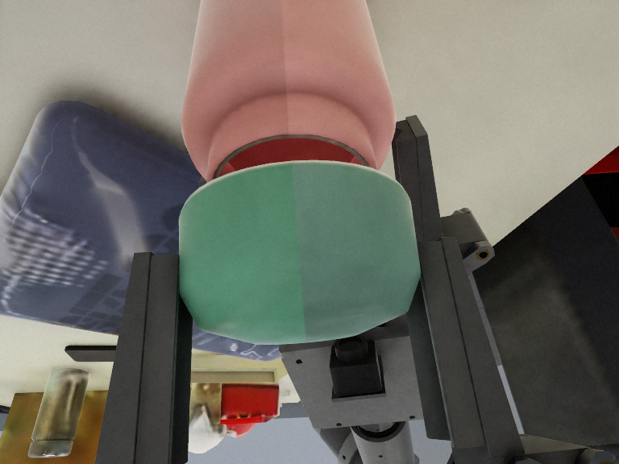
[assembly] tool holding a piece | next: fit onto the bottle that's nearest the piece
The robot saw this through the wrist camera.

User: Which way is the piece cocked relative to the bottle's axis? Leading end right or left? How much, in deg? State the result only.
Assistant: 1 degree left
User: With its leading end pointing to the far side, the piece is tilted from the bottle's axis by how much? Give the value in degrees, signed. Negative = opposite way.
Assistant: -11
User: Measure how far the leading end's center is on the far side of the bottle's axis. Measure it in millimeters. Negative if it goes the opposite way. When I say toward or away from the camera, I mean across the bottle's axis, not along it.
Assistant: 2.9
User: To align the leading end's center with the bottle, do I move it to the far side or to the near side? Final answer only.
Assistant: near side
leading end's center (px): x=296, y=215
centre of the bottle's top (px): x=293, y=191
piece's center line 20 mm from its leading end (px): x=300, y=273
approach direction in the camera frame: [-0.06, -0.85, 0.53]
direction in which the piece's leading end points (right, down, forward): [-0.08, -0.93, 0.35]
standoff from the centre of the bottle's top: 8.0 mm
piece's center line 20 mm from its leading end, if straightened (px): x=299, y=269
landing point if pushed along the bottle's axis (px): x=295, y=196
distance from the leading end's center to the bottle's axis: 2.9 mm
